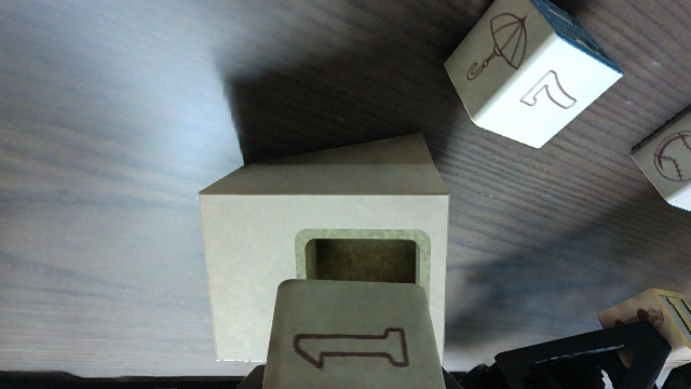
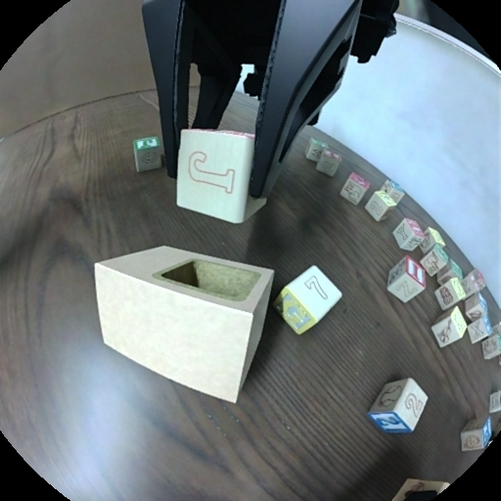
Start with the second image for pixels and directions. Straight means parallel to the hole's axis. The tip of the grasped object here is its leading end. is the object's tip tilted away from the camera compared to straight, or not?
yes

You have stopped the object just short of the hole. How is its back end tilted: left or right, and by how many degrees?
Left, 3°

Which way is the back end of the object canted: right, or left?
It's canted left.

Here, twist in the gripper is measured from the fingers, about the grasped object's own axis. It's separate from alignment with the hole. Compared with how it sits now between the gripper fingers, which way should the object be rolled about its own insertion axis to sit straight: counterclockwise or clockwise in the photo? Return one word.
counterclockwise

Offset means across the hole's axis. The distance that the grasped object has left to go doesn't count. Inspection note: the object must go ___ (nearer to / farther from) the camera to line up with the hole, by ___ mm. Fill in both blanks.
Nearer to, 7 mm

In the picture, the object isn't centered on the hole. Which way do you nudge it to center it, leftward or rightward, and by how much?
Leftward, 1 mm

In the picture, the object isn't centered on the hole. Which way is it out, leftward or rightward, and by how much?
Rightward, 1 mm

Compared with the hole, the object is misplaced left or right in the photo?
Right

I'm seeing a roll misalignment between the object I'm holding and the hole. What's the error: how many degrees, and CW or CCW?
6° CW

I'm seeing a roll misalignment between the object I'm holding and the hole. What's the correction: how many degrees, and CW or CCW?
6° CCW

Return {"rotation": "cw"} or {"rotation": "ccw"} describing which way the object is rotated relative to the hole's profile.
{"rotation": "cw"}
